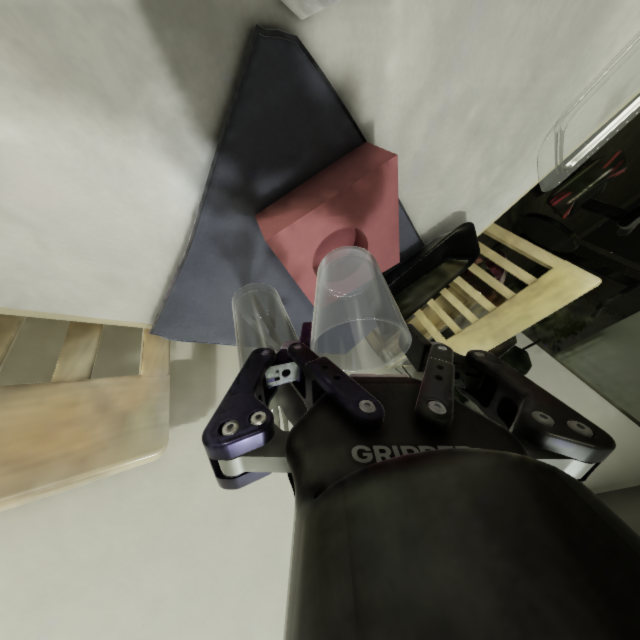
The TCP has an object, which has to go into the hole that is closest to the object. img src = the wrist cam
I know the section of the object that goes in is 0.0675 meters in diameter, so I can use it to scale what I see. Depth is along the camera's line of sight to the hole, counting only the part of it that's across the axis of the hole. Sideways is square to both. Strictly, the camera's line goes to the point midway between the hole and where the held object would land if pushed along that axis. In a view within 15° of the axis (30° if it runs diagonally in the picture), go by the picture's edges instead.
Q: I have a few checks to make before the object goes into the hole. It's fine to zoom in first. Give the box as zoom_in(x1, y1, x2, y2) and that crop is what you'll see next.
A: zoom_in(270, 210, 490, 430)
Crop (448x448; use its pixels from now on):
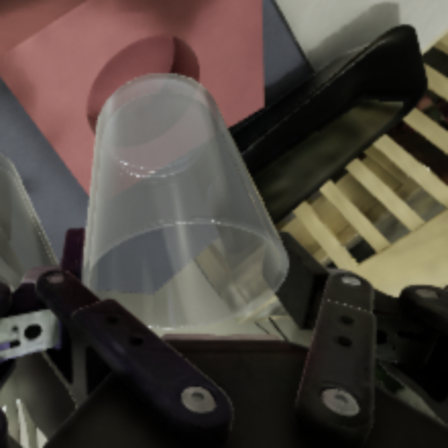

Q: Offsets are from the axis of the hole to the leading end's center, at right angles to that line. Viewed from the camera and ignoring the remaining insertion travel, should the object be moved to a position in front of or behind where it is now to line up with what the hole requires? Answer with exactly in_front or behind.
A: in_front

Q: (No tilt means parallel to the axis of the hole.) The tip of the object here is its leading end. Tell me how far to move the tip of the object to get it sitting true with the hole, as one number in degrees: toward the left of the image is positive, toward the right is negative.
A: 16.1°

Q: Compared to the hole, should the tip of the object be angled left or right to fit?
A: Left.

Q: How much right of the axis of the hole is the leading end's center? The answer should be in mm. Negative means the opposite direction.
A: -4.5

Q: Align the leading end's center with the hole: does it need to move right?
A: Yes

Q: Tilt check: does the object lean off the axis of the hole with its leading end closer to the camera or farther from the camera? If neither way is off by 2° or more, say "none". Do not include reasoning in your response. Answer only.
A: Farther

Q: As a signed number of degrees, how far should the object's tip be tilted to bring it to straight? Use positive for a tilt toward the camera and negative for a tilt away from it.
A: +14.8°

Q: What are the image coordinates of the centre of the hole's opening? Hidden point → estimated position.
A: (144, 97)

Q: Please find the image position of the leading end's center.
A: (156, 127)

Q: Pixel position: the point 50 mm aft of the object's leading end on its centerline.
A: (167, 194)

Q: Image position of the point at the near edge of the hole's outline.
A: (113, 56)

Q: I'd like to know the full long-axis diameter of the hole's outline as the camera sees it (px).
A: 130 px

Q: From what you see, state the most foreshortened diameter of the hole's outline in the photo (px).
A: 91 px

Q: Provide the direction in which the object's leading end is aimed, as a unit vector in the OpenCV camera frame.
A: [-0.01, -0.76, 0.64]

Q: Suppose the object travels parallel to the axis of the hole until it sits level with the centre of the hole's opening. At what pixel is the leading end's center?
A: (141, 106)

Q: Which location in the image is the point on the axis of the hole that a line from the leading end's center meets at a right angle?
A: (160, 117)
